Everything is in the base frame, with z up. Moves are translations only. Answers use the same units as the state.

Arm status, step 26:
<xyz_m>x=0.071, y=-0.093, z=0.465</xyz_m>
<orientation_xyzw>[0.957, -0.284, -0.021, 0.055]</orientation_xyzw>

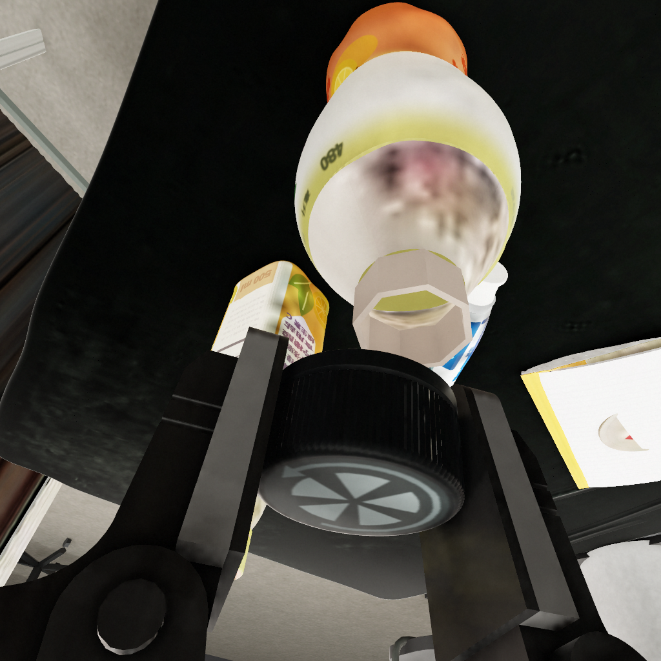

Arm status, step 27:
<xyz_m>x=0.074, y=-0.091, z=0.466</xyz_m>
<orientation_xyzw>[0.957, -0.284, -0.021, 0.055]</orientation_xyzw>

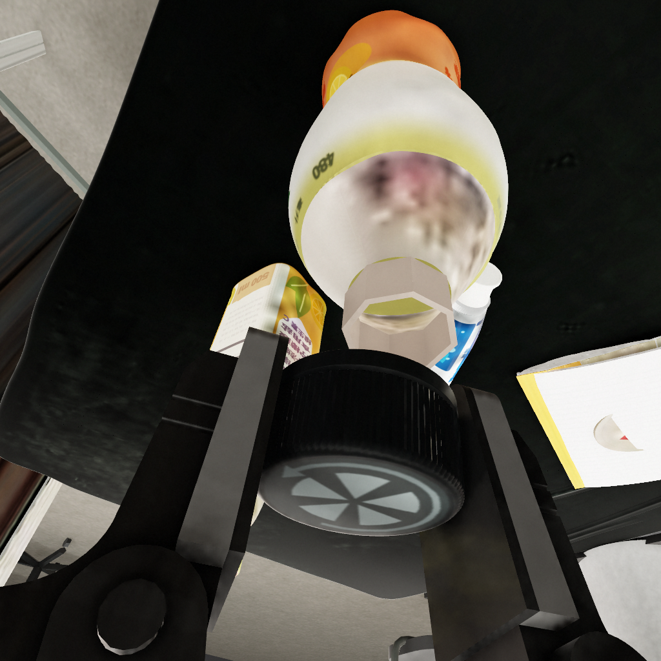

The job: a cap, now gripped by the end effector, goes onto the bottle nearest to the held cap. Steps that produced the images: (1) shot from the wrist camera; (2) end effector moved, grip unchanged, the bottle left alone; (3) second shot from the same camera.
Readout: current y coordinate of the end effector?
-0.091 m
